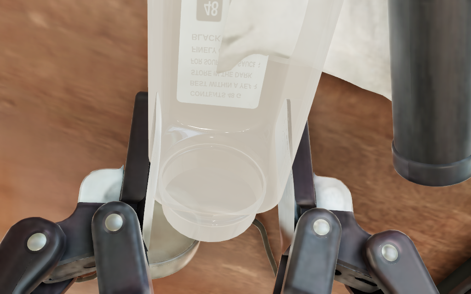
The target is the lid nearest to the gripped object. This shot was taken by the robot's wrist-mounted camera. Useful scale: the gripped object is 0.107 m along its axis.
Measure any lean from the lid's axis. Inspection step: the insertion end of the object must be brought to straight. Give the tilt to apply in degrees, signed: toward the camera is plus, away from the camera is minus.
4°
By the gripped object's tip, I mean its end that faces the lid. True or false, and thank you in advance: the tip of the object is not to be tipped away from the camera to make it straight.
True
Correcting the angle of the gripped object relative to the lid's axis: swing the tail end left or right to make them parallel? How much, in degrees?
1° right
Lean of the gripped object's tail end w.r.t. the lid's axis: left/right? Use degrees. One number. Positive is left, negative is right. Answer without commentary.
1
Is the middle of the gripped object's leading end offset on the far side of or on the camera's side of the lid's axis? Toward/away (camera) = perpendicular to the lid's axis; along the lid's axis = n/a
camera's side
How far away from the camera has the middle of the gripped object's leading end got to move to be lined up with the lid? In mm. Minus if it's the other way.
5.7
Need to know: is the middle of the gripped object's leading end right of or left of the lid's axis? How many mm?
23.1 mm right
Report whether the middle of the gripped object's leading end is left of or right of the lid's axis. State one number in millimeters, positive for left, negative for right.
-23.1
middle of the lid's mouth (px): (149, 219)
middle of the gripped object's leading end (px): (210, 202)
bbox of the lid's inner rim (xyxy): [95, 184, 201, 261]
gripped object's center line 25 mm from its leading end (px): (216, 155)
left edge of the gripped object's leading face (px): (161, 198)
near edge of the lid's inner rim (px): (142, 262)
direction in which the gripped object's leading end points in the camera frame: [-0.13, 0.72, 0.68]
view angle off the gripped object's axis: 40°
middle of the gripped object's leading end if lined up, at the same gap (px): (150, 186)
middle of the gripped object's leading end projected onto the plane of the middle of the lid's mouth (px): (205, 234)
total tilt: 4°
